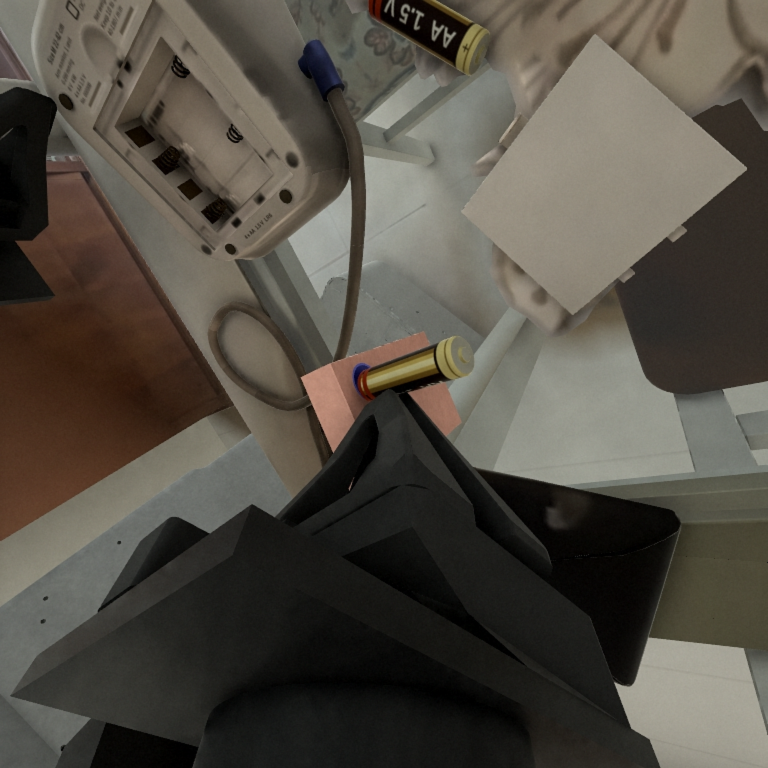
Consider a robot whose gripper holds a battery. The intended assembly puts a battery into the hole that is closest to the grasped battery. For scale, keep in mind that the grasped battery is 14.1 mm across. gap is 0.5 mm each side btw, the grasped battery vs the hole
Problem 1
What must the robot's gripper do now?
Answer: Tilt the battery's back end 2° up in the image and 8° away from the camera, pivoting on its leading end. Shift the battery 2.2 mm up in the image and 3.2 mm away from the camera. Then guide it straight in.
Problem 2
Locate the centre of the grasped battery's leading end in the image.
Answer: [369, 386]
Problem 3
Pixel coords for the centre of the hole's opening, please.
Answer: [366, 381]
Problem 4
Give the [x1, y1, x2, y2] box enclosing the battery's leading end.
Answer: [356, 370, 381, 402]
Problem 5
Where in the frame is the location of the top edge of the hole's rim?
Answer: [360, 365]
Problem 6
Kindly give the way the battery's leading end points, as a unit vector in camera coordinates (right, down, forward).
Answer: [-0.67, 0.22, 0.71]
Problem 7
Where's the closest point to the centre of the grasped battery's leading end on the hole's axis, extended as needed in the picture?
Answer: [371, 379]
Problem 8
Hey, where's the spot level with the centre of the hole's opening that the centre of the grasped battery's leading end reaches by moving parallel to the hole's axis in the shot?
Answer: [364, 388]
